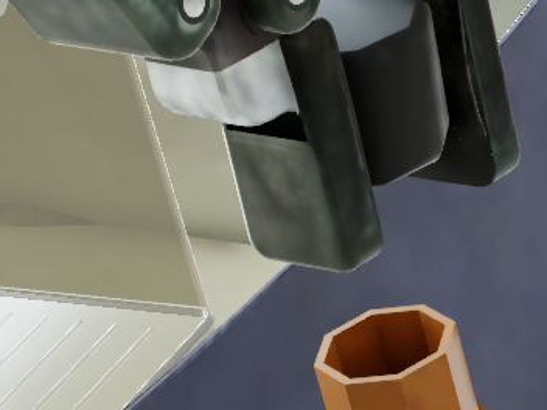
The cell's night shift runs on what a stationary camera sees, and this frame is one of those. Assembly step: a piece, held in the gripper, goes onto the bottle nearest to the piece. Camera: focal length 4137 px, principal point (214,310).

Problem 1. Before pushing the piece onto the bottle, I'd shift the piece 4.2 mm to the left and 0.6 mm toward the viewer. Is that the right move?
No. Tilt the piece's rear end 4 degrees to the left and 3 degrees toward the viewer, pivoting on its bottom. Then make that move, and slide it straight on.
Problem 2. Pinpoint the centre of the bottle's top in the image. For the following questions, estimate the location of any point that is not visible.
(384,344)
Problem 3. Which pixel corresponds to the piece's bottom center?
(362,154)
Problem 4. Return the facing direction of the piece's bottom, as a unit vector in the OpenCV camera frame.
[0.18, 0.88, 0.45]
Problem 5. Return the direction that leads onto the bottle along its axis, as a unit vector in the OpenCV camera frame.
[0.25, 0.84, 0.49]
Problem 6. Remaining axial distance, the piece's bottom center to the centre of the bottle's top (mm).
31.4 mm
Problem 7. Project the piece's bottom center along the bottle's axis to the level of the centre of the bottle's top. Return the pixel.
(411,334)
